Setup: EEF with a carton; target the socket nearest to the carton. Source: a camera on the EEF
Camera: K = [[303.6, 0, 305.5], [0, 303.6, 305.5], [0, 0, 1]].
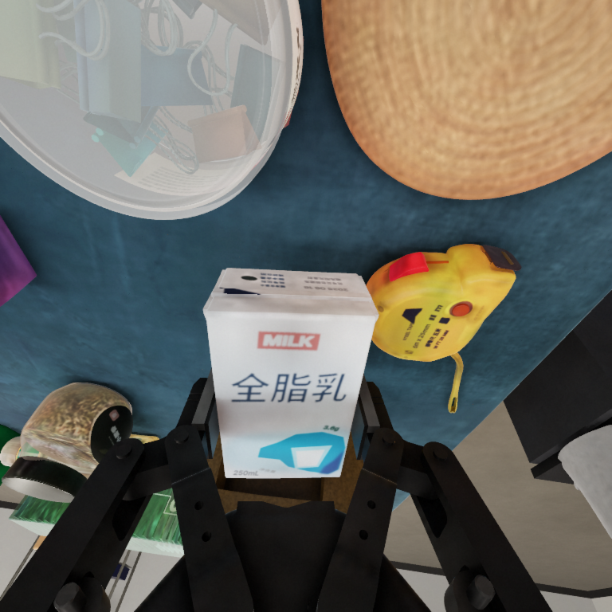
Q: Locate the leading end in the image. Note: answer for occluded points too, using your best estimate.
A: (284, 445)

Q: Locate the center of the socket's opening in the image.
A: (274, 458)

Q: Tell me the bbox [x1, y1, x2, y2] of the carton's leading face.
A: [224, 417, 340, 479]

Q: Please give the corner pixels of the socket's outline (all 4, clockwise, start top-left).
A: (233, 420), (327, 432), (323, 503), (213, 488)

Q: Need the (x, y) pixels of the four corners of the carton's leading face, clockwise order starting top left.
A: (236, 417), (332, 418), (340, 479), (224, 479)

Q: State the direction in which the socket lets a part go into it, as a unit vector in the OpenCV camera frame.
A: [-0.06, 0.74, 0.67]

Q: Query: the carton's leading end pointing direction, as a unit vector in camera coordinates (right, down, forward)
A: [-0.07, 0.85, 0.52]

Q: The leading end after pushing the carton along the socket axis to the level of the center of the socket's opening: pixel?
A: (283, 466)

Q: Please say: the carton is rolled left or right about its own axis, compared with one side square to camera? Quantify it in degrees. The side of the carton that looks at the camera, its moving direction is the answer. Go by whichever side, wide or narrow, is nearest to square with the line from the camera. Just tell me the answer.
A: 1.5° right

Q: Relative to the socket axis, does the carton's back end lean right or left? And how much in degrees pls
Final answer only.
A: 1.3° right

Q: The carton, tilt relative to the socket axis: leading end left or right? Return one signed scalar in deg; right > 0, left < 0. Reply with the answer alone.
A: -1.3

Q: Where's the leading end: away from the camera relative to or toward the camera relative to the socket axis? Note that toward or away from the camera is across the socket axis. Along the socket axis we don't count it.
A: toward

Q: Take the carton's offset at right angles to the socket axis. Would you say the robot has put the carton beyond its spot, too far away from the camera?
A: No

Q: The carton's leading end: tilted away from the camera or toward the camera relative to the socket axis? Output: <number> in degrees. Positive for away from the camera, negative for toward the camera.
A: -10.7

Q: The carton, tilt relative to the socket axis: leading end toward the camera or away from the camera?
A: toward

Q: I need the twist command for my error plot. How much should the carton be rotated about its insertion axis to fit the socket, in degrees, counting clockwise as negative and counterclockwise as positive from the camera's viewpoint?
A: -7.4°

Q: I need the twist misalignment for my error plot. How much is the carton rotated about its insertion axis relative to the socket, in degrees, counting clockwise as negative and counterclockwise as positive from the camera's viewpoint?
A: 7.4°

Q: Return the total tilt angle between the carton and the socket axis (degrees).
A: 10.8

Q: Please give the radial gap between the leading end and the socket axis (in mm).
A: 8
